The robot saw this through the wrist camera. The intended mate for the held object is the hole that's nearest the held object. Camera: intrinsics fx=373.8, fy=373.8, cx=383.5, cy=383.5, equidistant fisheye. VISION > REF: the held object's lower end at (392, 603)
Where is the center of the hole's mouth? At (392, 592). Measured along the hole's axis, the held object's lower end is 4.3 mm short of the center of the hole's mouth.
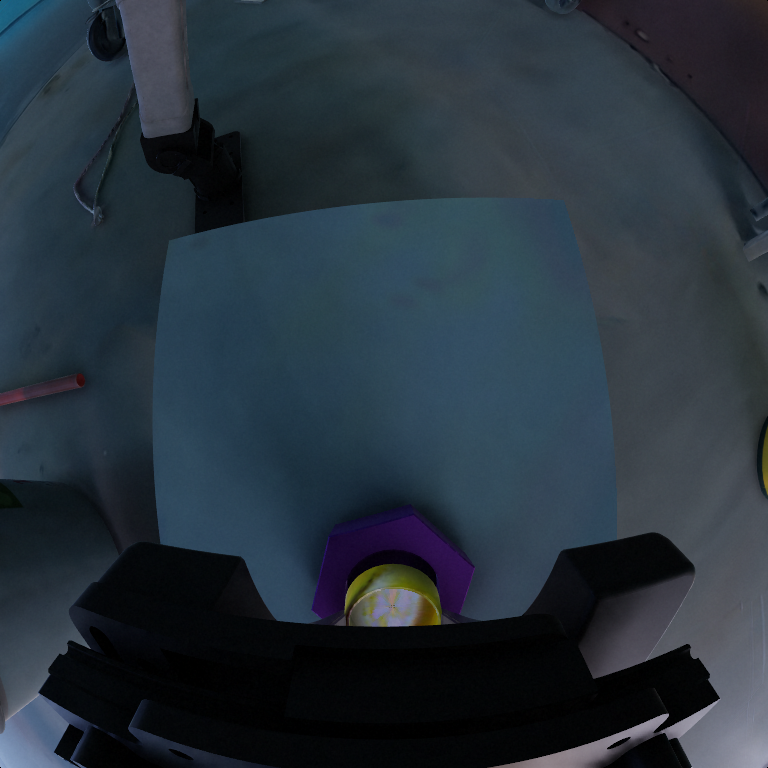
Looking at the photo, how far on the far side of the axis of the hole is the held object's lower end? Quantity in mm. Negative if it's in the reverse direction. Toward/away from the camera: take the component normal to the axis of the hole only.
3
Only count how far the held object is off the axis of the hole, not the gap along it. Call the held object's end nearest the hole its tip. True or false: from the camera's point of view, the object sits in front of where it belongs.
False
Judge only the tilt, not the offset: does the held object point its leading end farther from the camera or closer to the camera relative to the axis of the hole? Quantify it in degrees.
closer, 4°
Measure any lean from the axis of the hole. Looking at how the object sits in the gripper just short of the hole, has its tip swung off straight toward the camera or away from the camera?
Its tip has swung 4° toward the camera.
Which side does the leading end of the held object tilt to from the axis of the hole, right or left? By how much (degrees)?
0°
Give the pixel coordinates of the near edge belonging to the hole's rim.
(390, 549)
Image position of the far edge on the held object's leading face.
(394, 639)
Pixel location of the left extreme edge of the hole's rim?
(344, 593)
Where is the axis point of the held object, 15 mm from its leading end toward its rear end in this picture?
(393, 622)
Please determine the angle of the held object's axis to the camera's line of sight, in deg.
30°
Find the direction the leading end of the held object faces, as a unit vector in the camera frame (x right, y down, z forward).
[-0.01, 0.06, 1.00]
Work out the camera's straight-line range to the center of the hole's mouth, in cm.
16.5 cm
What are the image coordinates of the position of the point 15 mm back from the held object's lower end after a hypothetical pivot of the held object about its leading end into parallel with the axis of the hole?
(393, 619)
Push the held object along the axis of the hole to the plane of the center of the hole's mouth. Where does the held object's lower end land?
(392, 599)
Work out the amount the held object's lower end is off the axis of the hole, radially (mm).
3 mm
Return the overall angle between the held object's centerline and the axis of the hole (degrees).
4°
